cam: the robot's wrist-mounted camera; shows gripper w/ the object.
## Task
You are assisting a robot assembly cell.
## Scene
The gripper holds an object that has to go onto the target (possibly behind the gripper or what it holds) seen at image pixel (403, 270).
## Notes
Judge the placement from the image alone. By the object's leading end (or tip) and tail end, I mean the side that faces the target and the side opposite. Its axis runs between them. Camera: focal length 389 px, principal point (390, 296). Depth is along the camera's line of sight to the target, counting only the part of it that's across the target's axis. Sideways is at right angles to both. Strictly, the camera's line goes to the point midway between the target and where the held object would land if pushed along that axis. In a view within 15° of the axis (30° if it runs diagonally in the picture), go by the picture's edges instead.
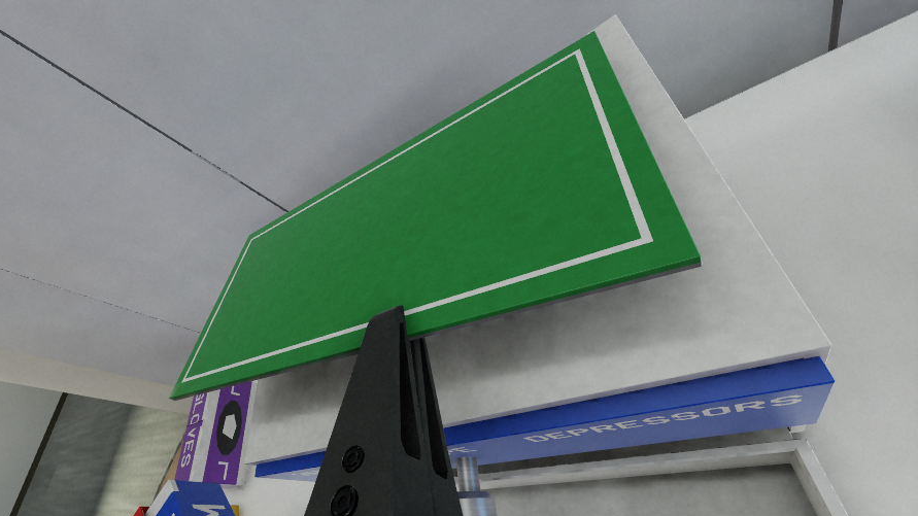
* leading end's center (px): (357, 245)
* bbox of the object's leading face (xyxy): [175, 39, 703, 401]
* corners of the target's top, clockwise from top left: (277, 248), (615, 12), (836, 346), (243, 465)
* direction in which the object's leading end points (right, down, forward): [0.59, 0.54, 0.60]
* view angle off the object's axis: 62°
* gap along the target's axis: 34 mm
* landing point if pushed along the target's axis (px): (401, 274)
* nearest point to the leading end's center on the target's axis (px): (359, 241)
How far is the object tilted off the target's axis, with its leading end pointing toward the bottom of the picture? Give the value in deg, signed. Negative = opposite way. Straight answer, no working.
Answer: 10
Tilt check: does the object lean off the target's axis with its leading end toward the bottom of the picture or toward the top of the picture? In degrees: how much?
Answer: down, 10°
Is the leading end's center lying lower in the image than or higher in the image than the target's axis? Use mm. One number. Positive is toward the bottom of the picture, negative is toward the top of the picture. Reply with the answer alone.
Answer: 2
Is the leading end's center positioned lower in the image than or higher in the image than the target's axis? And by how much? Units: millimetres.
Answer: lower, 2 mm
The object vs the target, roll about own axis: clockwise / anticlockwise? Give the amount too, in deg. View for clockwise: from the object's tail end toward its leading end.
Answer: clockwise, 3°
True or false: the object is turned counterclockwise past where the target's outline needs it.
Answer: False
